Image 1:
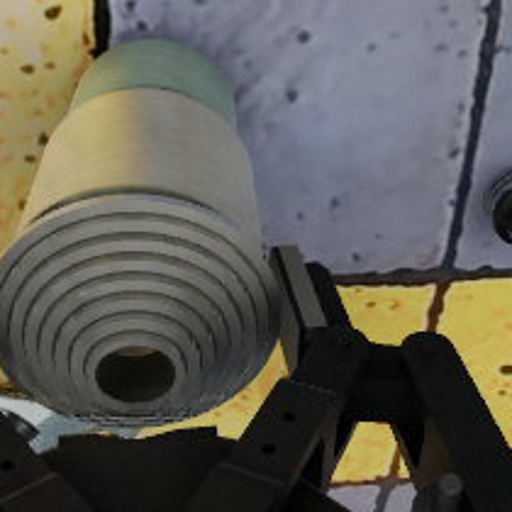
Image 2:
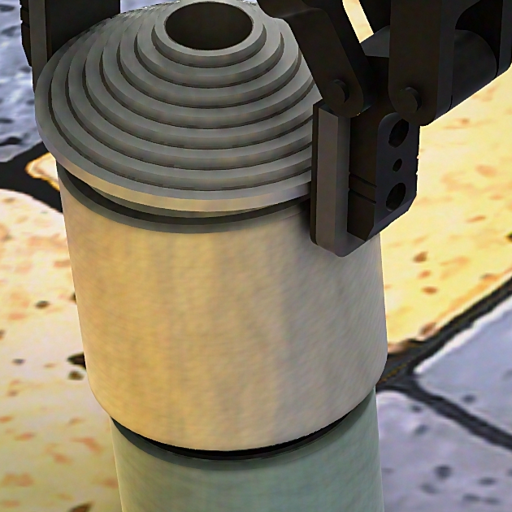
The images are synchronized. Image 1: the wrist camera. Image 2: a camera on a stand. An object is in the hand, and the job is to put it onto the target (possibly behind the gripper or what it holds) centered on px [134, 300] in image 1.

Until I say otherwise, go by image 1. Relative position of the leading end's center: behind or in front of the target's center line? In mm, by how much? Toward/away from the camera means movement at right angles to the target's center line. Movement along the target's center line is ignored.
0 mm
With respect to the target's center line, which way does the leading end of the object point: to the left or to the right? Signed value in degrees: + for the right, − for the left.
-5
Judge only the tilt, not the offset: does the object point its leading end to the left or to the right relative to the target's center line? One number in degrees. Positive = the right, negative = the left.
-5
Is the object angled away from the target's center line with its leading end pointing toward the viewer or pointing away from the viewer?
Away
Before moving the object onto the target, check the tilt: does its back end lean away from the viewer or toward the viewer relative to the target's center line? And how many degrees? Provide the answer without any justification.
2 degrees toward
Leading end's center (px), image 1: (132, 319)
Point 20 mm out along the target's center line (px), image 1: (130, 352)
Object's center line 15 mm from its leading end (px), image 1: (134, 358)
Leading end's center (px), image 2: (209, 107)
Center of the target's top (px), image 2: (213, 136)
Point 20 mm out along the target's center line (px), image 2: (204, 58)
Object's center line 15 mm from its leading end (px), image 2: (209, 49)
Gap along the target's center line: 7 mm
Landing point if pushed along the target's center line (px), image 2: (212, 136)
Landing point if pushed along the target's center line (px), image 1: (134, 301)
